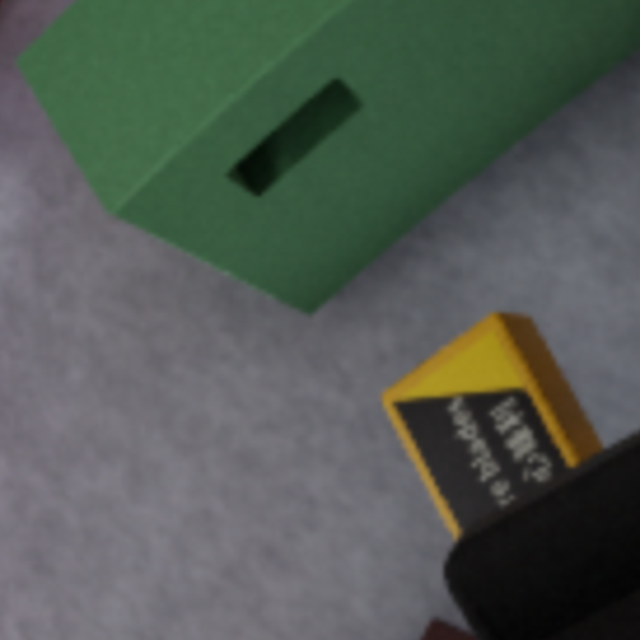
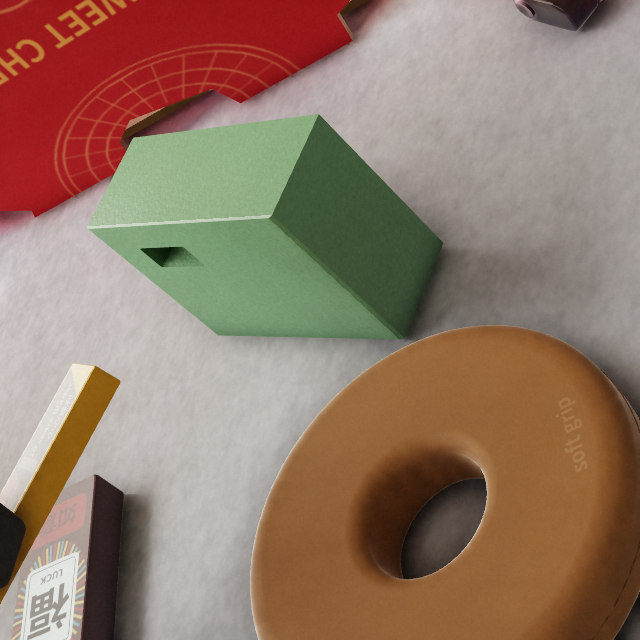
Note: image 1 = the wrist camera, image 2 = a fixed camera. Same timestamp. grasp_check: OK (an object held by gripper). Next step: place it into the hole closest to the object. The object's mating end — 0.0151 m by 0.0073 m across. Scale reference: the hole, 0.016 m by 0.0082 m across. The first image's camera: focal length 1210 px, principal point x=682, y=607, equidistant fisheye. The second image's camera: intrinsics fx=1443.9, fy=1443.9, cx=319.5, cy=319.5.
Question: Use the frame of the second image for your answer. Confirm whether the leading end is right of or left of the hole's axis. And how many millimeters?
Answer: Left, 3.8 mm
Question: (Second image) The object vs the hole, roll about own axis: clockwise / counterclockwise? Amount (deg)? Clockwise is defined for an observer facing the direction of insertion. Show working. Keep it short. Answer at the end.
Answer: Across its leading end, its midline runs from x=83, y=363 to x=110, y=379
Matched to the hole, that would run from x=85, y=363 to x=108, y=378
So it's rolled about 14° counterclockwise
Answer: Counterclockwise, 14°
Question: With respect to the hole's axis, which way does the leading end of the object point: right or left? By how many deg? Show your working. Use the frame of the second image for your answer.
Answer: Leading end at x=97, y=371
30 mm back along its center line: x=31, y=491
If it were straight, that would be at x=37, y=491
The difference has a component of 5.9 px left
At about 4.64 px/mm, that's 5.9 / 4.64 = 1.3 mm
Its tail end leans asin(1.3 / 30) = 2° that way, so its leading end points right
Answer: Right, 2°
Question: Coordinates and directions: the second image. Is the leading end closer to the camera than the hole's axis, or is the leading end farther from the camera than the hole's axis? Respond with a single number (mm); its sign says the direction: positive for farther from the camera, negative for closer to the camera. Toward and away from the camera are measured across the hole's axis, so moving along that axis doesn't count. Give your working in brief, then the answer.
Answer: The second image: leading end at x=97, y=371, hole at x=171, y=257
The first image: leading end at x=453, y=353, hole at x=295, y=138
Let g be the gap along the axis, d the offset away from the second image's camera, and s the offset to the right in the second image
s ≈ -3.8 mm
In the second image it looks 30.2 mm out along the axis: 0.93 g + 0.37 d = 30.2
In the first image it looks -0.3 mm across the axis (right is positive): -0.75 d + 0.66 s = -0.3
Solving: g = 33.6 mm, d = -2.9 mm
Answer: -2.9
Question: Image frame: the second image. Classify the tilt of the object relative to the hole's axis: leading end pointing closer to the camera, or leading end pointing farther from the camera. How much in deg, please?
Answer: Closer, 9°
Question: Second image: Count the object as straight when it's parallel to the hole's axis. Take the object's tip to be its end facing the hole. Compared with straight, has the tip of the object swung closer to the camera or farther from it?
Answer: closer
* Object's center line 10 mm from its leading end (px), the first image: x=501, y=442
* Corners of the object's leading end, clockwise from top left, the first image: x=376, y=395, x=495, y=307, x=530, y=312, x=415, y=394
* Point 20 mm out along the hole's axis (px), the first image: x=392, y=266
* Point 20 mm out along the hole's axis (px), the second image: x=136, y=330
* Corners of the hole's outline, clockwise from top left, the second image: x=138, y=248, x=182, y=246, x=205, y=266, x=161, y=267
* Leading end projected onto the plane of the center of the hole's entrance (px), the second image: x=159, y=245
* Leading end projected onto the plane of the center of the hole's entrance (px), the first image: x=278, y=121
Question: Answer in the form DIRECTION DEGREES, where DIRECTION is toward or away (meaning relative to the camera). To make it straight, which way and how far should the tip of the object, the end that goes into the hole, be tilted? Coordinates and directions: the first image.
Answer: away 4
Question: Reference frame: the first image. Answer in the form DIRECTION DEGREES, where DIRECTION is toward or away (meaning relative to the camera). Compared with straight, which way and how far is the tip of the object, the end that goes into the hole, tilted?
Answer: toward 4
